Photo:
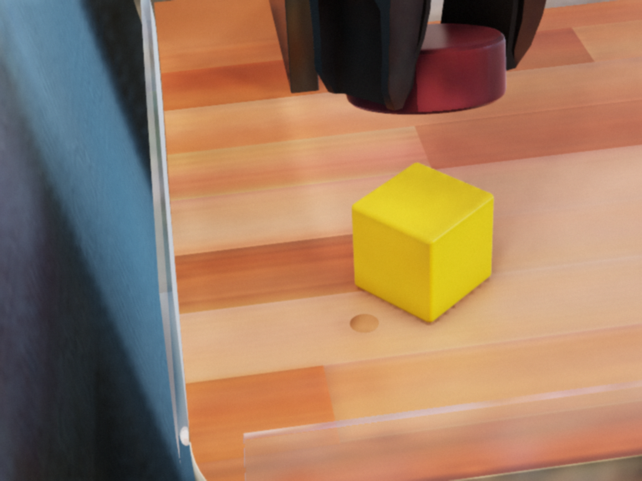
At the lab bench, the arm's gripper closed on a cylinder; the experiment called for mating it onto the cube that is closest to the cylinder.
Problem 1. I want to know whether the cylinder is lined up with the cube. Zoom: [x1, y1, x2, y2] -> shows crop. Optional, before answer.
[302, 30, 642, 370]
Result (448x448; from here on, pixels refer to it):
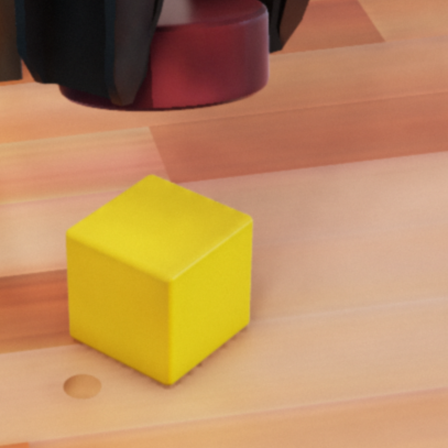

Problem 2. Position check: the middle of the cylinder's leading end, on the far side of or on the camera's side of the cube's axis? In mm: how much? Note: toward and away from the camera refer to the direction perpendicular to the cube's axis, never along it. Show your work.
Lower end at (163, 89), cube at (158, 222)
Gap along the axis ≈ 33.5 mm
Pushed straight on, it lands at (163, 227)
Its miss has a component of 4.6 px towards the camera
Scale that way ≈ 2.63 px/mm
Offset = 4.6 / 2.63 = 1.7 mm
So: Camera's side, 1.7 mm

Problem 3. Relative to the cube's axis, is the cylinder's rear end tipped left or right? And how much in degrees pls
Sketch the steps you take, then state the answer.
Lower end at (163, 89)
10 mm back along its center line: (161, 40)
If it were straight, that would be at (163, 45)
The difference has a component of 1.6 px left
At about 5.05 px/mm, that's 1.6 / 5.05 = 0.3 mm
Its rear end leans asin(0.3 / 10) = 2° that way, so its lower end points right
So: Left, 2°

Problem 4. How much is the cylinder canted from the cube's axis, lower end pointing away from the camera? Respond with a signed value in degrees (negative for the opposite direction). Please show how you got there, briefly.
If it were straight, the cylinder would be seen about 60° from end-on
It's seen about 78° from end-on
Its rear end leans 78 - 60 = 18° away from the camera, so its lower end points towards the camera
So: -18

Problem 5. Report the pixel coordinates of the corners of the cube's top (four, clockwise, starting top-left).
(62, 229), (150, 171), (255, 215), (168, 279)

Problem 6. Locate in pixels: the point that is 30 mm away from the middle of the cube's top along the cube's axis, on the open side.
(158, 100)

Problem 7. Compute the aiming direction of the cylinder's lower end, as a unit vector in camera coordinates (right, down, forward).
[0.06, 0.95, 0.31]
